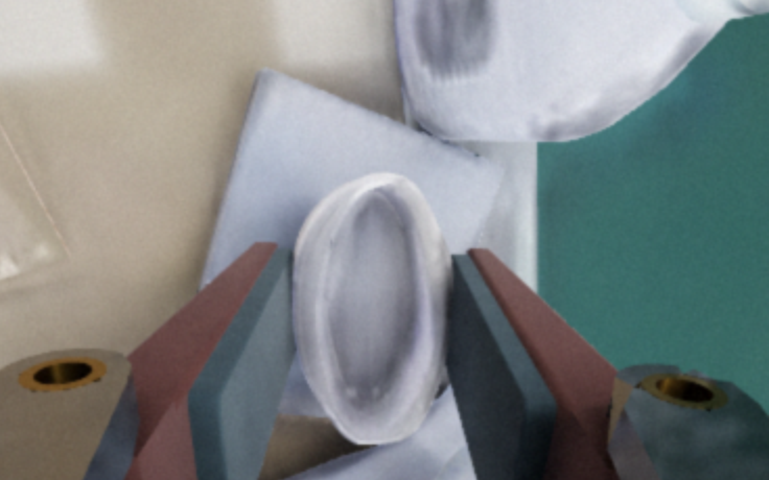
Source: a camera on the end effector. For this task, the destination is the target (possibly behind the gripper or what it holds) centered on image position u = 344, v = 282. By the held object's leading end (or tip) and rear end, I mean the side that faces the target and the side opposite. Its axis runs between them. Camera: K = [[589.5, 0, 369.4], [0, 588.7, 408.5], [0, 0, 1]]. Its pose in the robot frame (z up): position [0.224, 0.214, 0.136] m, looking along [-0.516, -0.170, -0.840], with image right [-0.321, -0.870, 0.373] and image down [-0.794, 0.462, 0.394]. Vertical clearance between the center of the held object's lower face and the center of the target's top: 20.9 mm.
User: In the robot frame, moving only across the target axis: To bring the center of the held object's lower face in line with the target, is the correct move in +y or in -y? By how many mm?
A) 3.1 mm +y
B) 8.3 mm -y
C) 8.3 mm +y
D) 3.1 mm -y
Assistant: D
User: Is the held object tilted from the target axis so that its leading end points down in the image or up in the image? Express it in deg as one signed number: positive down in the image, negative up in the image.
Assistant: -1
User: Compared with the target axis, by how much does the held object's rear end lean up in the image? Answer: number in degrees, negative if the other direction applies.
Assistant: -1
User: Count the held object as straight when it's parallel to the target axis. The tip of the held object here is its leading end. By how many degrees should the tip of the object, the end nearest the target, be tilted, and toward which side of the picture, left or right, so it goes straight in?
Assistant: 12° to the left
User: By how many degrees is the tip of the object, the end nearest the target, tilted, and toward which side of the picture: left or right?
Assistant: 12° to the right
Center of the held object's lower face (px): x=361, y=298
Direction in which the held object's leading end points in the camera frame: [-0.18, -0.43, 0.88]
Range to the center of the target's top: 14.0 cm
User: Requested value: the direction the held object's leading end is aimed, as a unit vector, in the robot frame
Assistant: [-0.06, -0.20, -0.98]
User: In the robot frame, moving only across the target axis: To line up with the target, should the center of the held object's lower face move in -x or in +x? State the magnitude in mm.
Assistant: -x, 2.8 mm
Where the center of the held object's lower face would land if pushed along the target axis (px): x=328, y=277
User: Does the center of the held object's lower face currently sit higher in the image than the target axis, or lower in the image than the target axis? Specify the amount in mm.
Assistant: Higher, 1.6 mm
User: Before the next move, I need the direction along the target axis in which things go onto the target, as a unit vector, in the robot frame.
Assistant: [0.00, 0.00, -1.00]
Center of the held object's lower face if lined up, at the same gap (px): x=379, y=304
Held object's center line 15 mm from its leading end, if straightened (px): x=391, y=318
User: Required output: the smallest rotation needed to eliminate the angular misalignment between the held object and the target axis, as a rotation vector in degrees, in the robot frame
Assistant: [11, -3, 0]
